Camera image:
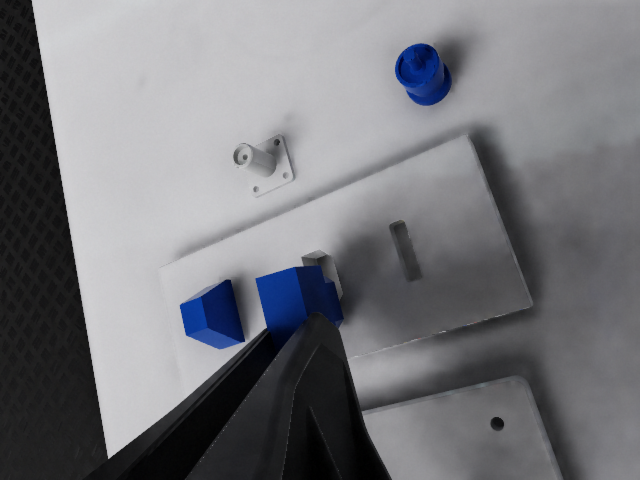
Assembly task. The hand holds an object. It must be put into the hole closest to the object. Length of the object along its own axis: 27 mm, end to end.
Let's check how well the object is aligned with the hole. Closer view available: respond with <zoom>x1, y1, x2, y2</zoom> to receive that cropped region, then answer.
<zoom>220, 220, 430, 430</zoom>
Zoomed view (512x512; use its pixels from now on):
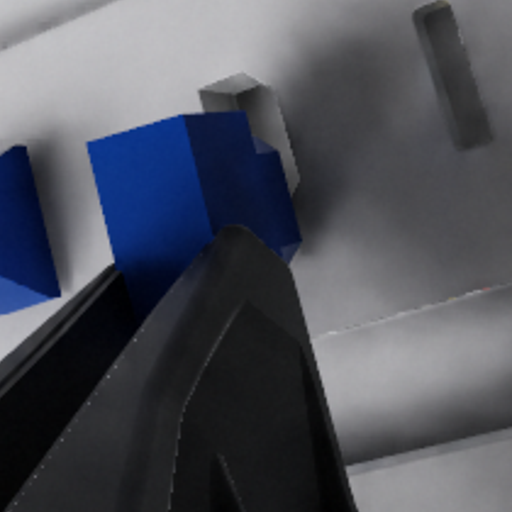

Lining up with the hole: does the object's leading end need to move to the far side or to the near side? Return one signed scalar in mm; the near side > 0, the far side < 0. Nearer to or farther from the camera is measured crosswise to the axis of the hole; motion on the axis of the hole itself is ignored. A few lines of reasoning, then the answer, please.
Leading end at (259, 203), hole at (251, 146)
Gap along the axis ≈ 2.4 mm
Pushed straight in, it lands at (267, 203)
Its miss has a component of 16.6 px to the near side
Scale that way ≈ 7.28 px/mm
Offset = 16.6 / 7.28 = 2.3 mm
Answer: -2.3

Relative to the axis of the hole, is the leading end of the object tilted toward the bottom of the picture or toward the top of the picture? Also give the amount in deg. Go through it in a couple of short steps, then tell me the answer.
Leading end at (259, 203)
20 mm back along its center line: (186, 221)
If it were straight, that would be at (178, 207)
The difference has a component of 13.7 px toward the bottom of the picture
At about 9.44 px/mm, that's 13.7 / 9.44 = 1.5 mm
Its tail end leans asin(1.5 / 20) = 4° that way, so its leading end points toward the top of the picture
Answer: Up, 4 degrees

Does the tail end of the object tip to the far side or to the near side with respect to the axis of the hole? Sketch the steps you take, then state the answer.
If it were straight, the object would be seen about 26° from end-on
It's seen about 23° from end-on
Its tail end leans 26 - 23 = 3° to the near side, so its leading end points to the far side
Answer: Near side

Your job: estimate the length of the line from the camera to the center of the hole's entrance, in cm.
15.5 cm

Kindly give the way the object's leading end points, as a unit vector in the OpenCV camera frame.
[0.40, 0.02, 0.92]

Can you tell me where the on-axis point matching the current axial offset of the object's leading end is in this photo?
(242, 146)
